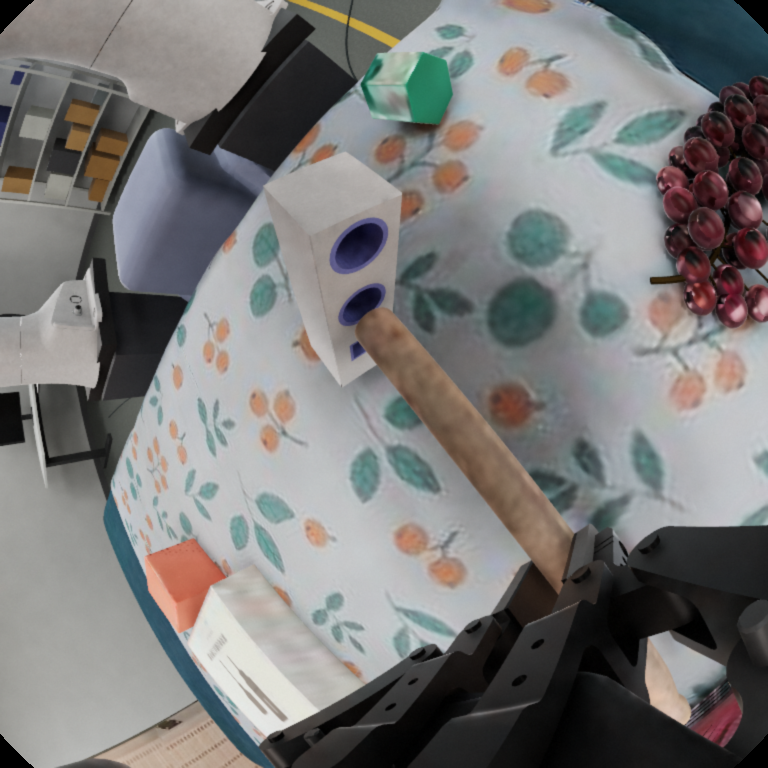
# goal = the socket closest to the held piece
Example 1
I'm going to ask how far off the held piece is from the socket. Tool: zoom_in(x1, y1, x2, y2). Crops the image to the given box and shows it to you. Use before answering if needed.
zoom_in(260, 220, 480, 440)
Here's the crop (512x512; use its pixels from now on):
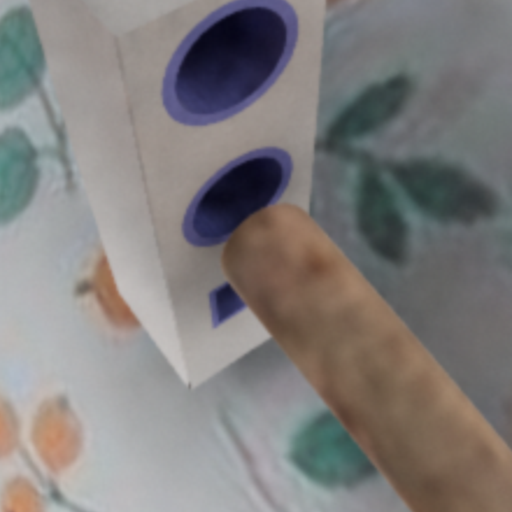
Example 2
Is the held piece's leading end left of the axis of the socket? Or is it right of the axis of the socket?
left
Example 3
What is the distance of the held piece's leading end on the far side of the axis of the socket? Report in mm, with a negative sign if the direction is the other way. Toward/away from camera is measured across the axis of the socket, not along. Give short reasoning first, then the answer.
Leading end at [251, 228], socket at [238, 198]
Gap along the axis ≈ 4.9 mm
Pushed straight in, it lands at [234, 208]
Its miss has a component of 4.9 px farther from the camera
Scale that way ≈ 2.87 px/mm
Offset = 4.9 / 2.87 = 1.7 mm
Answer: 1.7
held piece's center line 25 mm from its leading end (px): [344, 338]
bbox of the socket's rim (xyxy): [193, 156, 282, 238]
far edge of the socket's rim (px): [254, 217]
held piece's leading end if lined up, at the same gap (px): [255, 218]
